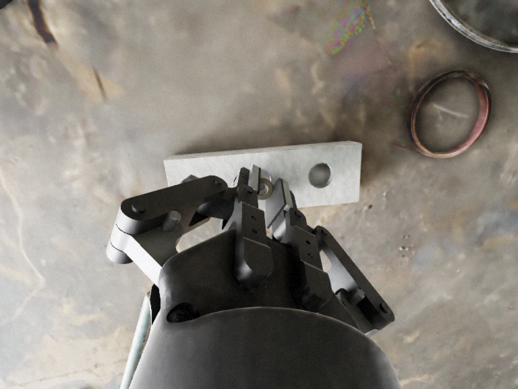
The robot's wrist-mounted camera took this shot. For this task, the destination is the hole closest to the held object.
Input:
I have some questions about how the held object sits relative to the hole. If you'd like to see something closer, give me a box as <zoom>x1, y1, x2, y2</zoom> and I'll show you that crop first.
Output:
<zoom>200, 140, 300, 240</zoom>
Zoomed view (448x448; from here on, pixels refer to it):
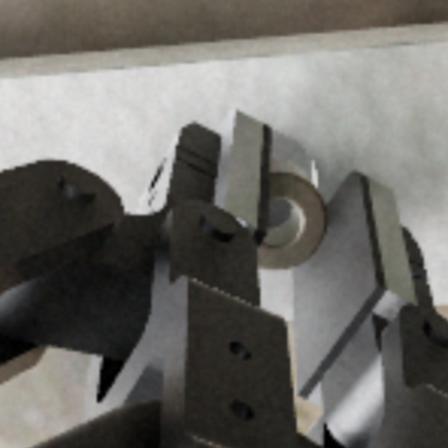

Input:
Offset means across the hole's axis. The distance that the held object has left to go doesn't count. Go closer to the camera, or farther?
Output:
Closer.

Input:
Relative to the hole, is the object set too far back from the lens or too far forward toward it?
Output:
Too far back from the lens, 2.9 mm.
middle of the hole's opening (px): x=259, y=187
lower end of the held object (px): x=269, y=205
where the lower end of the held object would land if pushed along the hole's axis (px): x=267, y=201
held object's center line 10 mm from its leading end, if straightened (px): x=274, y=221
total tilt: 2°
